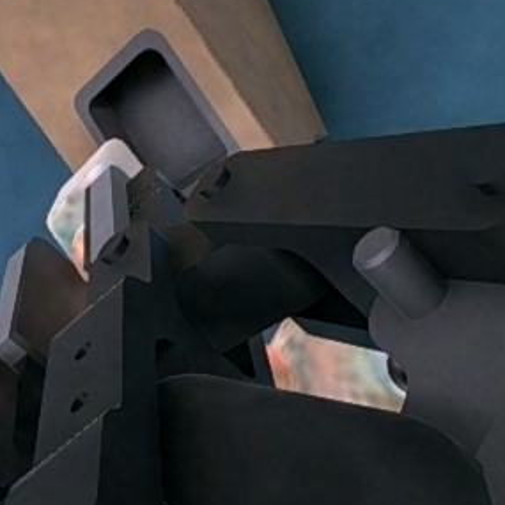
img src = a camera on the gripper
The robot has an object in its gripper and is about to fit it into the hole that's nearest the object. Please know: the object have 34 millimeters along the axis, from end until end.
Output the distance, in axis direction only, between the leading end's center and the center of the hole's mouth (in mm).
10.9 mm
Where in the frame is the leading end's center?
[120, 209]
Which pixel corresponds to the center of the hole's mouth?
[152, 129]
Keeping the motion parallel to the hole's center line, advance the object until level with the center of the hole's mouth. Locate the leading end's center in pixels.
[134, 190]
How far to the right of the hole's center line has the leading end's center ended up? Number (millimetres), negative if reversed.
-4.1
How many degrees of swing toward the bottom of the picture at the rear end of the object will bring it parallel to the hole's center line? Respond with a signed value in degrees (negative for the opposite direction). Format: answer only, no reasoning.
8
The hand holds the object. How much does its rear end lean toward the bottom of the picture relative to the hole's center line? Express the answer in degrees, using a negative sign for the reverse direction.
-8
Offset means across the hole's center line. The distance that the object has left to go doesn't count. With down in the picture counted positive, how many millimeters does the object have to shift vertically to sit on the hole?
-15.7 mm
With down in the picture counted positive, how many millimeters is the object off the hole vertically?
15.7 mm
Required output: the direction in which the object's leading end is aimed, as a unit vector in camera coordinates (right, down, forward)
[0.09, -0.28, 0.95]
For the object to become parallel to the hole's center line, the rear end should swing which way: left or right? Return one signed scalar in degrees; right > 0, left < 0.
-13
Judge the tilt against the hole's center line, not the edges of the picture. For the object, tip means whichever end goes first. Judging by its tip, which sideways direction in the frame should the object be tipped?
Right
